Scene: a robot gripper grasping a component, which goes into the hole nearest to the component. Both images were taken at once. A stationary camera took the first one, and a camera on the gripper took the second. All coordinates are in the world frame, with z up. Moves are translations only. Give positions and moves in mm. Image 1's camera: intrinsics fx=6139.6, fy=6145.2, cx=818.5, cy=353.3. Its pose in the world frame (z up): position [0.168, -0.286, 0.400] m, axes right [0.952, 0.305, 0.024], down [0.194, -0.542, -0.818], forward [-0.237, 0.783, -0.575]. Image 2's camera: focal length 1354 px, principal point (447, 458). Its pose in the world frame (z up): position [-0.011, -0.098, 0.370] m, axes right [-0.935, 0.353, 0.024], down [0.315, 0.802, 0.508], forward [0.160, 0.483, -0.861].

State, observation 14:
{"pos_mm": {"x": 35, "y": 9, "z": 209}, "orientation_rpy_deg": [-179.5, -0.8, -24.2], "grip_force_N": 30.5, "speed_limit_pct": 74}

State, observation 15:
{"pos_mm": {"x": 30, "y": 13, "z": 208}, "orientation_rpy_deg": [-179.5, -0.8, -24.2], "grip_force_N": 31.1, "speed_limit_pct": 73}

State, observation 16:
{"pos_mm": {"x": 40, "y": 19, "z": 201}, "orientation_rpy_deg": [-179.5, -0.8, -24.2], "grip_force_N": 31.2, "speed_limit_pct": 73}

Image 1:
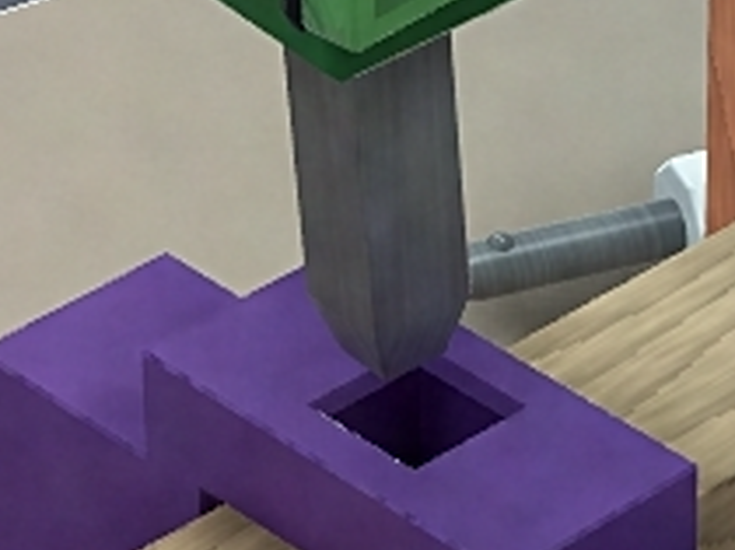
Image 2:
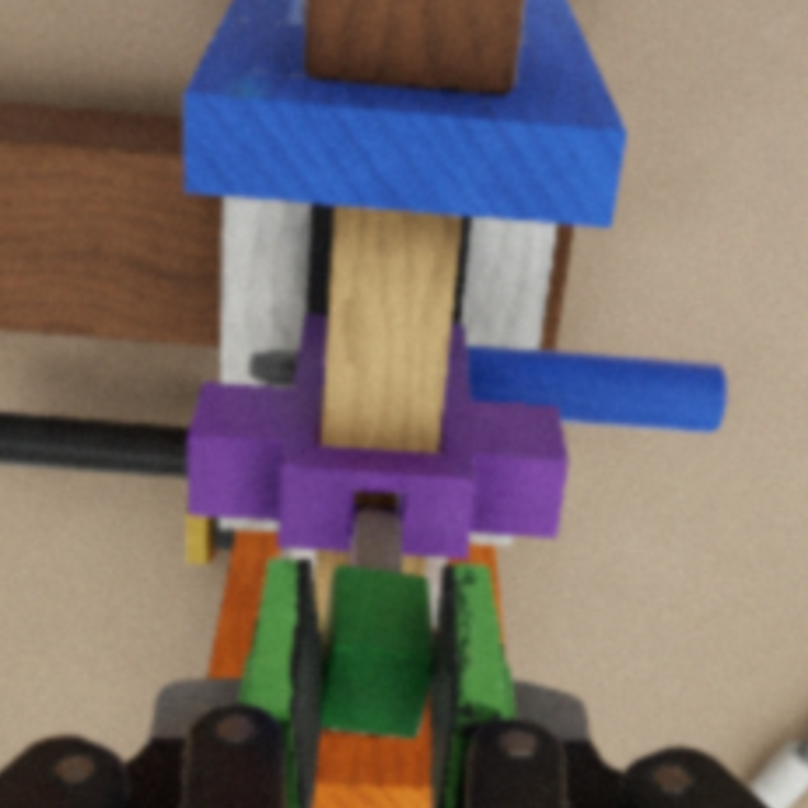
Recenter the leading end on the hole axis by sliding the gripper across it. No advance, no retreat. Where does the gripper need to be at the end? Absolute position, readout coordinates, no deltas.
{"x": 41, "y": 21, "z": 201}
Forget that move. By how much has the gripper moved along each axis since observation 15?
{"x": 10, "y": 6, "z": -7}
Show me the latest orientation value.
[-179.5, -0.8, -24.2]
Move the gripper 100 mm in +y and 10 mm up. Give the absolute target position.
{"x": 40, "y": 119, "z": 211}
